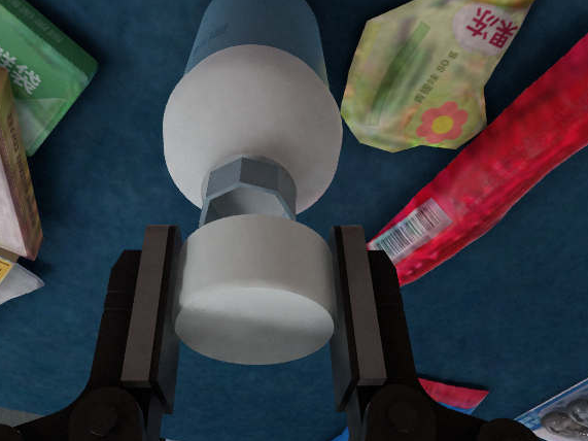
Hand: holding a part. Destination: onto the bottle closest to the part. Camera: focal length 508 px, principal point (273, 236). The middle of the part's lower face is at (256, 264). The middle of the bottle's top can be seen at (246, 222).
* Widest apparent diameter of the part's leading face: 153 px
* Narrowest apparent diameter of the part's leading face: 90 px
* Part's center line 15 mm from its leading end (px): (254, 320)
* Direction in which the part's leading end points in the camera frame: [0.00, -0.78, 0.63]
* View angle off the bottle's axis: 39.0°
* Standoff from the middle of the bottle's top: 35.5 mm
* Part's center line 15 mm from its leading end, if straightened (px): (253, 312)
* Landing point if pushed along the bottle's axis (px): (260, 179)
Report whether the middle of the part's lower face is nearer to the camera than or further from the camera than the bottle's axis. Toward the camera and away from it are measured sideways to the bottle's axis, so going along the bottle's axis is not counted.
Nearer
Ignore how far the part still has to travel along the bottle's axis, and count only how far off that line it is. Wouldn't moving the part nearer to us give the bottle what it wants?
No
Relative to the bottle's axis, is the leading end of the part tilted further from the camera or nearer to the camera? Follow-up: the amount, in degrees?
Nearer, 10.6°
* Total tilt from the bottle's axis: 10.7°
